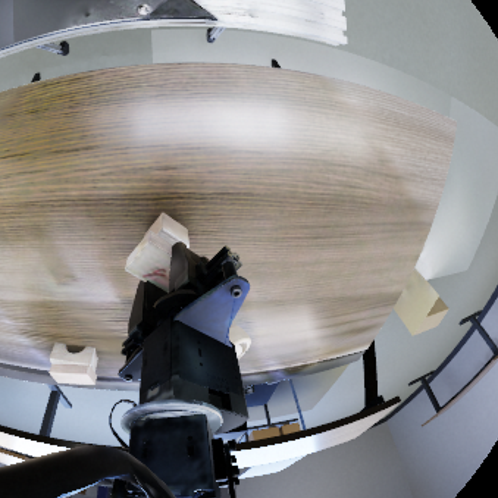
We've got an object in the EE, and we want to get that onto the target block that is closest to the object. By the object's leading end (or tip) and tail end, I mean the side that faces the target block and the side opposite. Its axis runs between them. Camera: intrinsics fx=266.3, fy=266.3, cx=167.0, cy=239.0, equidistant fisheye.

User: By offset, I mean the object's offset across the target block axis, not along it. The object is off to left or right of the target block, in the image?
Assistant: Right
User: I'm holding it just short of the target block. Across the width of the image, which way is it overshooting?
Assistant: To the right.
